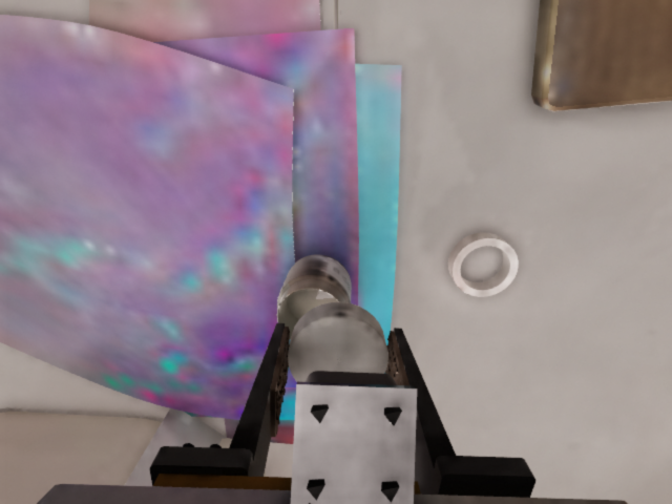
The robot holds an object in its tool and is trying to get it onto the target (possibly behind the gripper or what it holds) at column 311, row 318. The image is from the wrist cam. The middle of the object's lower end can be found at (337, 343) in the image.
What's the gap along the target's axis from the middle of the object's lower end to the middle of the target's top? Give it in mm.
41 mm

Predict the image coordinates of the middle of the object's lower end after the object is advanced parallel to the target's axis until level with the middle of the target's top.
(340, 304)

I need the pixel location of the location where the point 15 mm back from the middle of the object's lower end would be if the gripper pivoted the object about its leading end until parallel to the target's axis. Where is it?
(336, 361)

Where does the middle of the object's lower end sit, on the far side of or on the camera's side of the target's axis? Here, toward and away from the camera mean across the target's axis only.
camera's side

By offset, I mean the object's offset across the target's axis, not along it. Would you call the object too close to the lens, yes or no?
Yes

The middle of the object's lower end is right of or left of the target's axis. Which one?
right

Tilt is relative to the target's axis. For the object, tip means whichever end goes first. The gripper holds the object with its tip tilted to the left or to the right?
The tip is tilted to the left.
